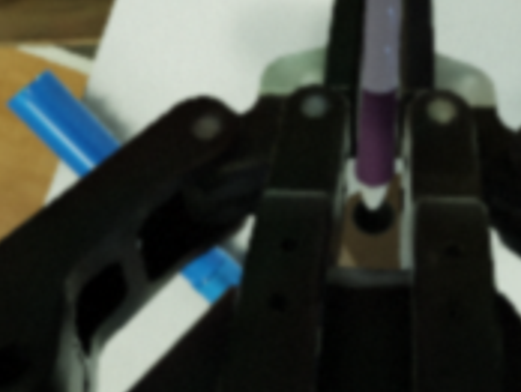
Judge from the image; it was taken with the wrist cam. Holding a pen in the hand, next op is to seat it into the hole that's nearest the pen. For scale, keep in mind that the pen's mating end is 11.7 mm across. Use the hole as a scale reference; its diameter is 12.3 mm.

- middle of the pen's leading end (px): (372, 203)
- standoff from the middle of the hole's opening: 1.5 cm
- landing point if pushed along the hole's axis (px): (371, 230)
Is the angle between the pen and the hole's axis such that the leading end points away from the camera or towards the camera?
towards
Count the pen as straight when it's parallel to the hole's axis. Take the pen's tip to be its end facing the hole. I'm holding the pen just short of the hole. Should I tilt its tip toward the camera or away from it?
Away from the camera.
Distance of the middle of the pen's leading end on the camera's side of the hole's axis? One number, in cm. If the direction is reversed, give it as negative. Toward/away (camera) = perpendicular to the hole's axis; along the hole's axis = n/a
0.5
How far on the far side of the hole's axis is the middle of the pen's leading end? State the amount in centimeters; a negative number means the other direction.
-0.5
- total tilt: 2 deg
